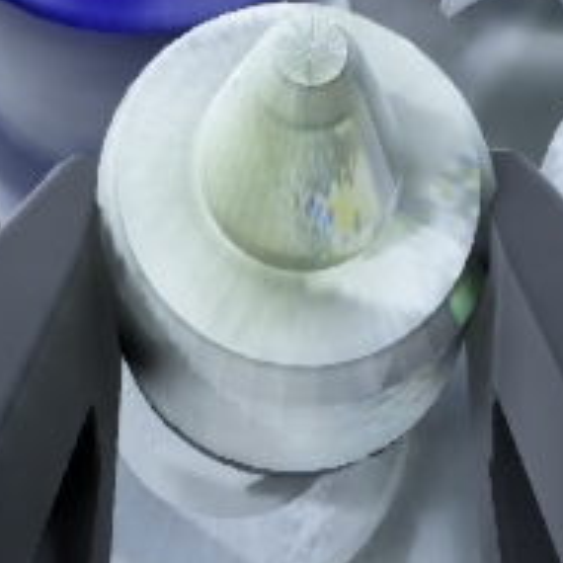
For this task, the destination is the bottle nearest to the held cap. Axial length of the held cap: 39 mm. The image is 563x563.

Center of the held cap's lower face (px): (286,295)
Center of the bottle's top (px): (230,349)
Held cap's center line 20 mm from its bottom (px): (289,185)
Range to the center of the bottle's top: 15.4 cm
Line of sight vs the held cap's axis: 17°

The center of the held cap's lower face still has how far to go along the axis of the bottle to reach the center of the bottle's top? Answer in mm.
Can't tell exactly when looking along the axis: roughly 18 to 34 mm. A look from the side would settle it.
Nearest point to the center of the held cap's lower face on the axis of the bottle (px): (229,279)
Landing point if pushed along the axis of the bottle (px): (276,362)
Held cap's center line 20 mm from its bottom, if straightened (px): (296,231)

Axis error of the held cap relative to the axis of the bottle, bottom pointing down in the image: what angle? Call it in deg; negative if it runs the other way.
+7

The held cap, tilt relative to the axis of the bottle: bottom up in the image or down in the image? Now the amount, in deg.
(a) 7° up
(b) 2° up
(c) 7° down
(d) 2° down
c

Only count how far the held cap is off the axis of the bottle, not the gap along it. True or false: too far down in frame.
True
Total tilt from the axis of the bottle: 7°
